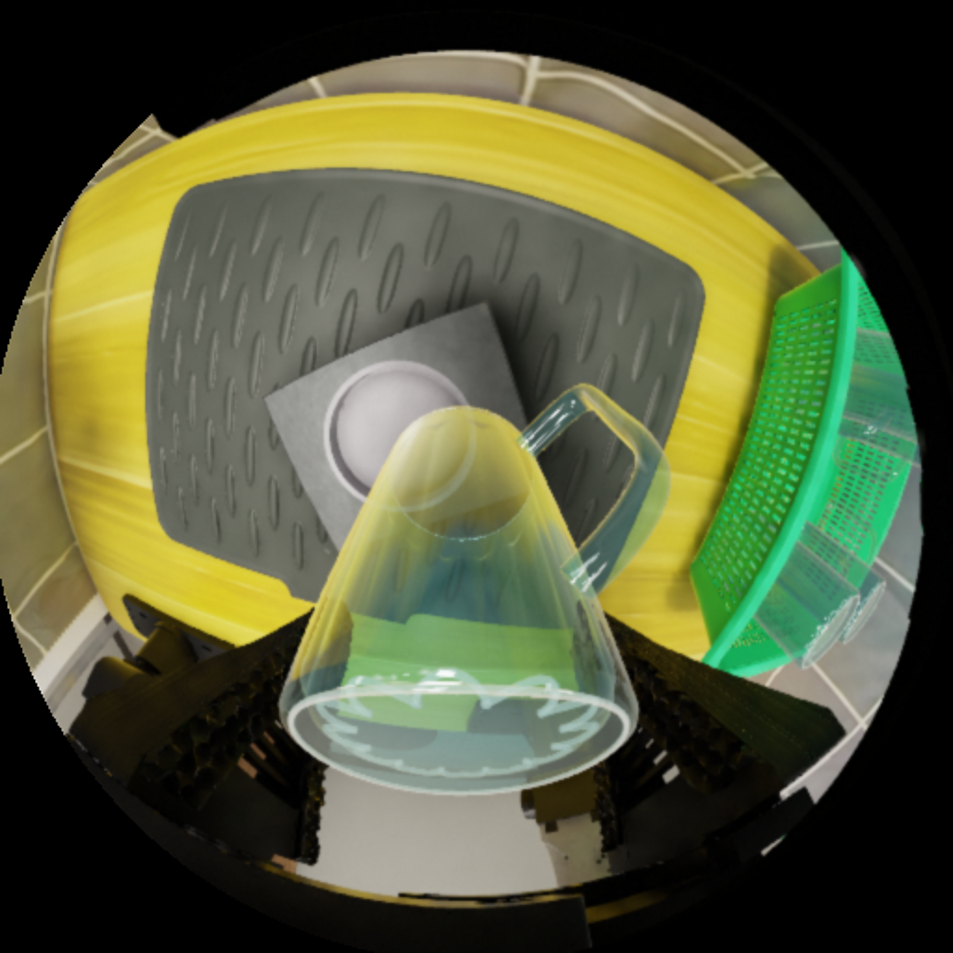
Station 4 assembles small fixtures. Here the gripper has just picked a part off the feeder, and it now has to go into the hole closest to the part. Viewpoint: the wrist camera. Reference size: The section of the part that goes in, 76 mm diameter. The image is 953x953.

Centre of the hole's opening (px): (397, 440)
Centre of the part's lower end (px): (461, 479)
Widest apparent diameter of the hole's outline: 142 px
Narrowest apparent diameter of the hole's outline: 137 px
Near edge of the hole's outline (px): (415, 369)
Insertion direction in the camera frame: [-0.05, -0.35, 0.94]
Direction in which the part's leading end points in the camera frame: [-0.03, -0.41, 0.91]
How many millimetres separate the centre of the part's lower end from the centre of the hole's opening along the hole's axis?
Hard to tell from this far: about 1 to 19 mm. A closer look would settle it.
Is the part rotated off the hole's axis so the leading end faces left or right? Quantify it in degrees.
0°
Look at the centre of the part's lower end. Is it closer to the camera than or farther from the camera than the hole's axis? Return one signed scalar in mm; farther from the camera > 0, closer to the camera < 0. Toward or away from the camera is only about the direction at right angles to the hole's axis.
8.0
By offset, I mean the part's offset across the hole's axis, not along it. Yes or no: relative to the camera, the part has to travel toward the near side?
Yes
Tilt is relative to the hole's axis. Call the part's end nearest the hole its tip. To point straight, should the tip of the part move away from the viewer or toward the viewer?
away
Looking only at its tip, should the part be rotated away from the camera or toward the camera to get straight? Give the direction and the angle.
Away from the camera, 4°
